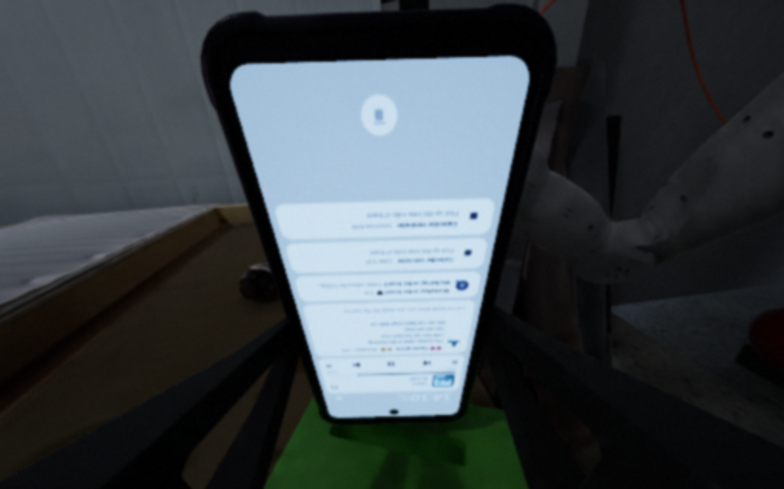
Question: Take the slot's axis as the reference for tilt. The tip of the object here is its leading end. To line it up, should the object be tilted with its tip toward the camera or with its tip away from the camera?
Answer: Tilt it 8° with its tip toward the camera.
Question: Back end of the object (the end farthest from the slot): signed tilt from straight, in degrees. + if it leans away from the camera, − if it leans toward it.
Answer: -8°
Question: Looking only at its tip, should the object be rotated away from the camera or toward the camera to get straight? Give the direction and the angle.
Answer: Toward the camera, 8°
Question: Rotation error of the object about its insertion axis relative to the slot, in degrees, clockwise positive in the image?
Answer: -13
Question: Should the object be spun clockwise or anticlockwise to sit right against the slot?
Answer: clockwise
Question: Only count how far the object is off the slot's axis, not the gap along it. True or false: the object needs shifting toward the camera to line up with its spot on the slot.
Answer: True
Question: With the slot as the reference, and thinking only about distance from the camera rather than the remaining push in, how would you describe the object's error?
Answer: Further from the camera than the target
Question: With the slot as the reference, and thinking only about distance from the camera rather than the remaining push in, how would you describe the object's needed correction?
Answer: Closer to the camera
